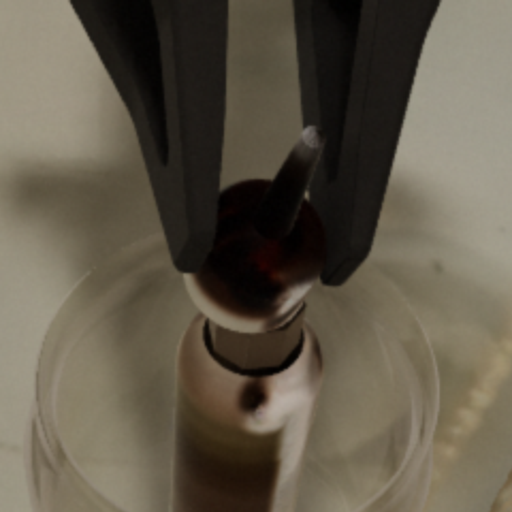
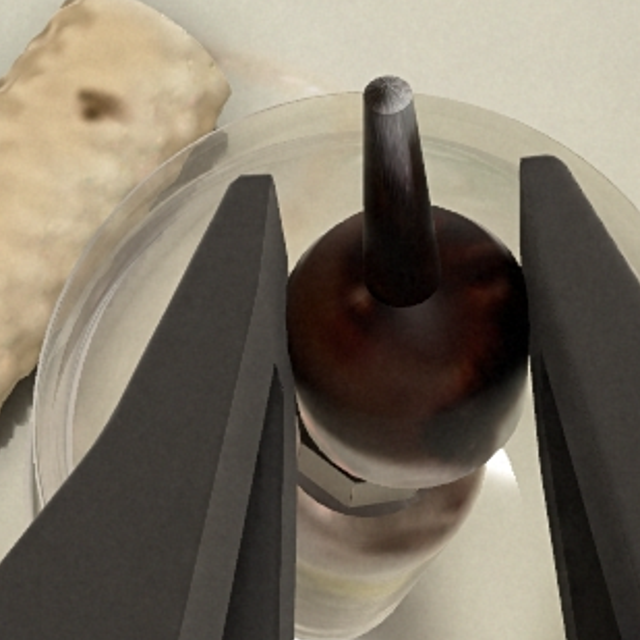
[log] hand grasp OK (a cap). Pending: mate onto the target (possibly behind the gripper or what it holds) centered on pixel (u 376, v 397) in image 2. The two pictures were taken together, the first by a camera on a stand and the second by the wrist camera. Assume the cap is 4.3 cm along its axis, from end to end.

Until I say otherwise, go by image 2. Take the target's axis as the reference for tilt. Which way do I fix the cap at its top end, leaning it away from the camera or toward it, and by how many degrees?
Toward the camera, 8°
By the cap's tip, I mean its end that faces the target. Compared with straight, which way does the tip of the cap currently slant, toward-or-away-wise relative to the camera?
Toward the camera
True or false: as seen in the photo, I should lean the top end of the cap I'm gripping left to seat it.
False
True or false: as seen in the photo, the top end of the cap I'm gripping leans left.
True
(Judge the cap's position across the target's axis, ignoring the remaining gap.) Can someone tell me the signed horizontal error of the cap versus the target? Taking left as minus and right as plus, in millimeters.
+2.7 mm
